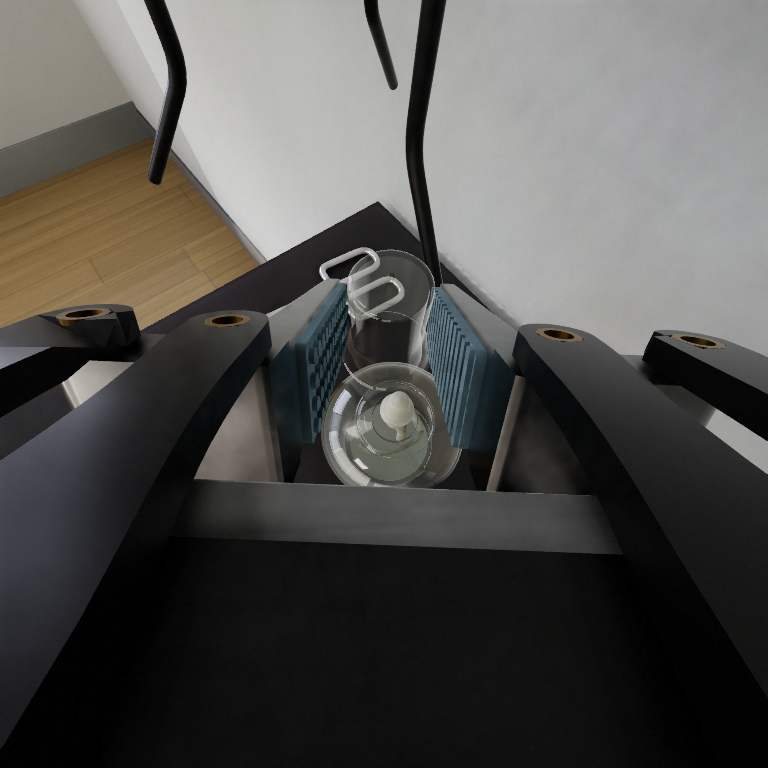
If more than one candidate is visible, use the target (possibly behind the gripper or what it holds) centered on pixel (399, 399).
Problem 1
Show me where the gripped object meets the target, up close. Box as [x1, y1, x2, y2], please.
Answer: [310, 280, 440, 410]
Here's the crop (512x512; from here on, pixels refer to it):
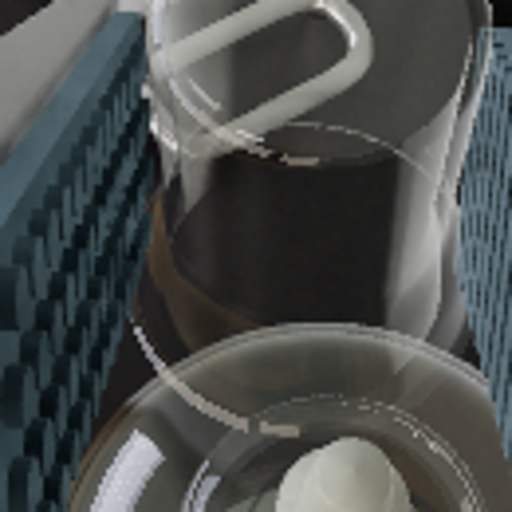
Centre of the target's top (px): (354, 471)
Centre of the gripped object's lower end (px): (303, 277)
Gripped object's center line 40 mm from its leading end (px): (319, 10)
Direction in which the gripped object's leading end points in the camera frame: [-0.02, 0.36, 0.93]
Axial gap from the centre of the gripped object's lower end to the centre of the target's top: 35 mm
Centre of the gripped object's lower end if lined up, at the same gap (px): (383, 359)
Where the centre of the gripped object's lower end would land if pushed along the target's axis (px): (291, 404)
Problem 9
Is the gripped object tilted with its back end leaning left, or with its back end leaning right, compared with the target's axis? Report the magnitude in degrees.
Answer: Left, 1°
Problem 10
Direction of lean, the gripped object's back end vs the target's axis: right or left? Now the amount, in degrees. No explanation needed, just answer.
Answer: Left, 1°
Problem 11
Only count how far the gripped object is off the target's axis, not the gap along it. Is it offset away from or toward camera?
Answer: Away
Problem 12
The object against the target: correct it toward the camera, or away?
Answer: toward the camera
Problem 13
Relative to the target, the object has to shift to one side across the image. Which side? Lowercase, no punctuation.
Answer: right
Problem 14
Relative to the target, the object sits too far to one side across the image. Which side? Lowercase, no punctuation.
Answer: left
